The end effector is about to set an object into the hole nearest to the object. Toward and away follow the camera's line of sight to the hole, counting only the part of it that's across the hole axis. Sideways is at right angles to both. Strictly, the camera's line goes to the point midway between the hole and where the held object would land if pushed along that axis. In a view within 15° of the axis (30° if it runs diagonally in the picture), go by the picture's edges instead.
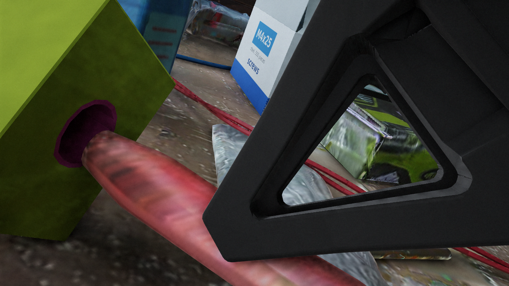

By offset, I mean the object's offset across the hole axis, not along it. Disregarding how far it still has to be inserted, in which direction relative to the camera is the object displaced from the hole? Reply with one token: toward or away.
away
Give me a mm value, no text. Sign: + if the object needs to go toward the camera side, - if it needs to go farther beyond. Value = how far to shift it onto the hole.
1.3
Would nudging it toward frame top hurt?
No
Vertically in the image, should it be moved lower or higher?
Higher
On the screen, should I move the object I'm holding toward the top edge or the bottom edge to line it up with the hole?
top
